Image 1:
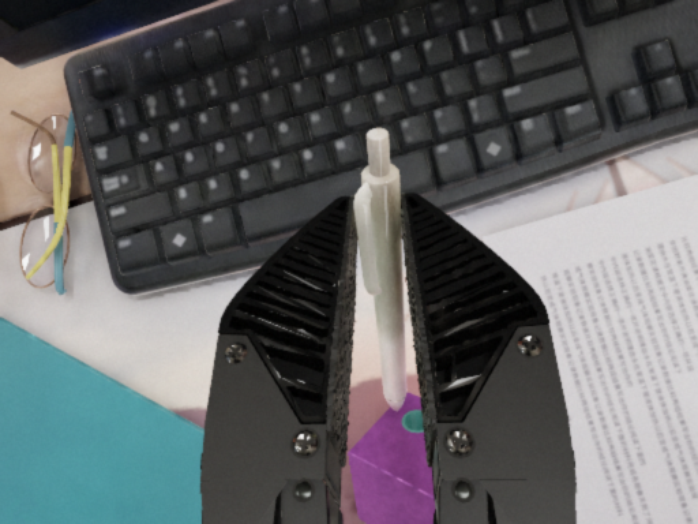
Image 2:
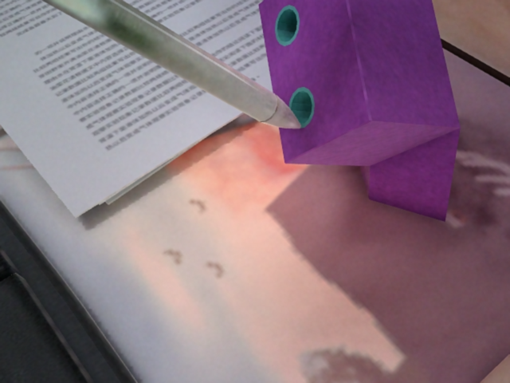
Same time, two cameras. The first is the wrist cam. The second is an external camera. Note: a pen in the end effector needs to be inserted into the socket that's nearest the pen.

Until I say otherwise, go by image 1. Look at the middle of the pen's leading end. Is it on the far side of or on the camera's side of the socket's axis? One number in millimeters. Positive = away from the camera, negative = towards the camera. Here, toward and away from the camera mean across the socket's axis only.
2.1
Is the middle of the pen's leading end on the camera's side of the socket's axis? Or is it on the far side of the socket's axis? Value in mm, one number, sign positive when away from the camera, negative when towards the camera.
2.1
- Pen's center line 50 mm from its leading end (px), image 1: [391, 349]
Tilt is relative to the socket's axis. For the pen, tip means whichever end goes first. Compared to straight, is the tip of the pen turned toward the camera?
No
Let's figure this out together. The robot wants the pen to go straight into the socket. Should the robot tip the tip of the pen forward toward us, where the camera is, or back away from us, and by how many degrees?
Forward toward us, 21 degrees.
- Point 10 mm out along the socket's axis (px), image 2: [278, 105]
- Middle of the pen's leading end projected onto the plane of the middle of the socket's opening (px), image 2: [311, 127]
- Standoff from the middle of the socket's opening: 5.4 mm
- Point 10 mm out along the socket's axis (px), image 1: [416, 404]
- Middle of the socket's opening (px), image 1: [417, 421]
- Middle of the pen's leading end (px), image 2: [299, 126]
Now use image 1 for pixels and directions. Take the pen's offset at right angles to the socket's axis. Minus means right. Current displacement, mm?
9.0 mm
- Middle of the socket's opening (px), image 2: [301, 107]
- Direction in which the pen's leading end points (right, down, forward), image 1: [0.10, 0.68, 0.73]
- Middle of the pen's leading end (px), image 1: [396, 409]
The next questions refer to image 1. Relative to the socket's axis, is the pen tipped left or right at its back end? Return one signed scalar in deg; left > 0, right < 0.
-1
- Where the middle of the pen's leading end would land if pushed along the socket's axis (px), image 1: [397, 418]
